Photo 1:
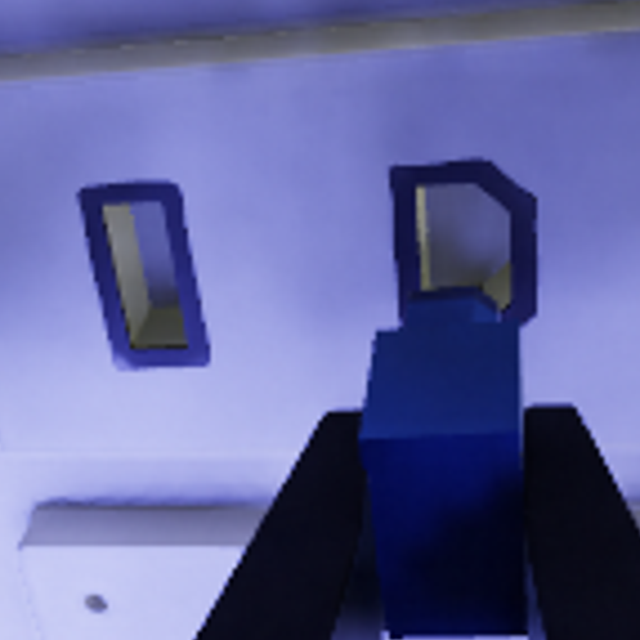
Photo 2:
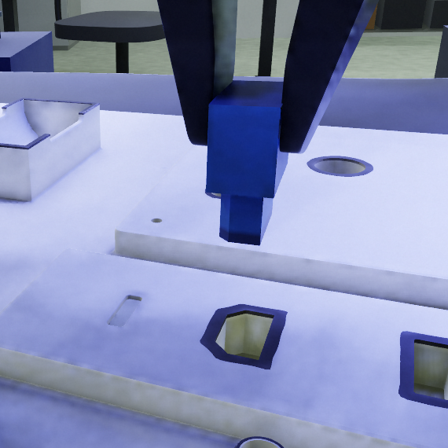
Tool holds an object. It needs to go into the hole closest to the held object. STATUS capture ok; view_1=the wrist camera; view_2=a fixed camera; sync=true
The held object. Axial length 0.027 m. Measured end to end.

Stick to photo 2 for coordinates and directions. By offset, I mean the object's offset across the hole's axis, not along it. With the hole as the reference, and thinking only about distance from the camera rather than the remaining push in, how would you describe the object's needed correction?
Further from the camera

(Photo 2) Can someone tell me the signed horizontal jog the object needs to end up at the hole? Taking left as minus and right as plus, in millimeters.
+1.2 mm

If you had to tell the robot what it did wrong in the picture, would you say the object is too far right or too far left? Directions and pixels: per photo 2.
I'd say it's too far left.
